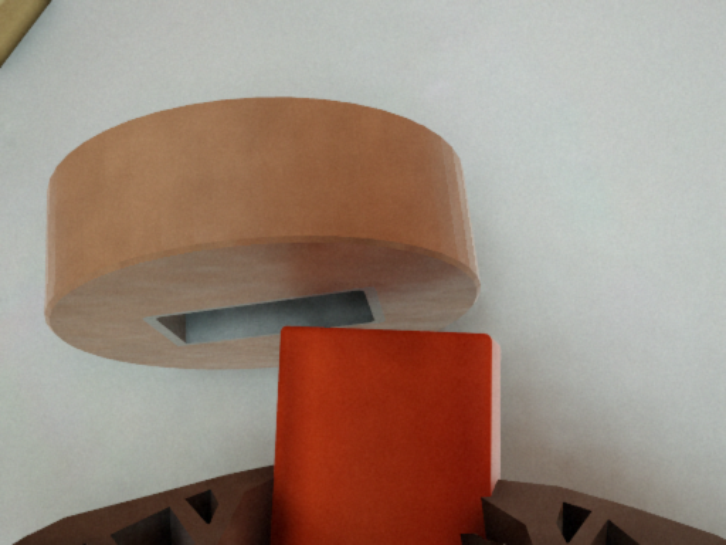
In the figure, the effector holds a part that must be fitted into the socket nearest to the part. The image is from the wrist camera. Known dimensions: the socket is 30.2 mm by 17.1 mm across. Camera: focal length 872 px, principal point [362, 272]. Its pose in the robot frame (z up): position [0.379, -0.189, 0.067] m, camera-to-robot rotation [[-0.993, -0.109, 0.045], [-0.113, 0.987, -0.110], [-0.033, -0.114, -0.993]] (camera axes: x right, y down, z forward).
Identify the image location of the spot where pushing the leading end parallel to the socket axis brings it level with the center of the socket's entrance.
[388, 290]
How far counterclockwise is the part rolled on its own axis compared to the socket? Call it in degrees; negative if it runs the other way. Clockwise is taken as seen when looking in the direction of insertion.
8
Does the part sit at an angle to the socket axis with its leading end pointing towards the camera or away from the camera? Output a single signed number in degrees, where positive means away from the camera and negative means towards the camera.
-9
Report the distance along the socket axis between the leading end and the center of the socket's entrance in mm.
5.9 mm
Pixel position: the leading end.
[393, 331]
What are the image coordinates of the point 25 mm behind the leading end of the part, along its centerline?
[386, 517]
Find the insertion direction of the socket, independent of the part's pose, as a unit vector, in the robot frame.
[0.21, -0.95, -0.21]
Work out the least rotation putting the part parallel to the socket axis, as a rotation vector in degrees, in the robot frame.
[9, 0, 8]
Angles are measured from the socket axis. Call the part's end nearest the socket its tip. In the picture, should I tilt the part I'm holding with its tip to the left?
Yes
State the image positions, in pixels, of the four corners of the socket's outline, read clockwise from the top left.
[152, 316], [363, 289], [375, 321], [188, 345]
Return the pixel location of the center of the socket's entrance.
[269, 319]
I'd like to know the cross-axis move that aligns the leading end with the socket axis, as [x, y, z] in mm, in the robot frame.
[17.3, 5.5, -7.4]
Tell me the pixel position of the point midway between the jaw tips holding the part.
[380, 528]
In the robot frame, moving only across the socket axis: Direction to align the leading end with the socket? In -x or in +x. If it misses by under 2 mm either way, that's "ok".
+x
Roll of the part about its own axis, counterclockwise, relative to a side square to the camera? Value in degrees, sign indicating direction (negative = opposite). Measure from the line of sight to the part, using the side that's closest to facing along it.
12
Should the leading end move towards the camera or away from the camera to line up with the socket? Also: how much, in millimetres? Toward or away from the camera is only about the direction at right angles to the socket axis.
away, 8.7 mm
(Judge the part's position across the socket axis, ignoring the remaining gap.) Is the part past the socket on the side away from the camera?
No
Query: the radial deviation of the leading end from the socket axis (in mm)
19.6 mm
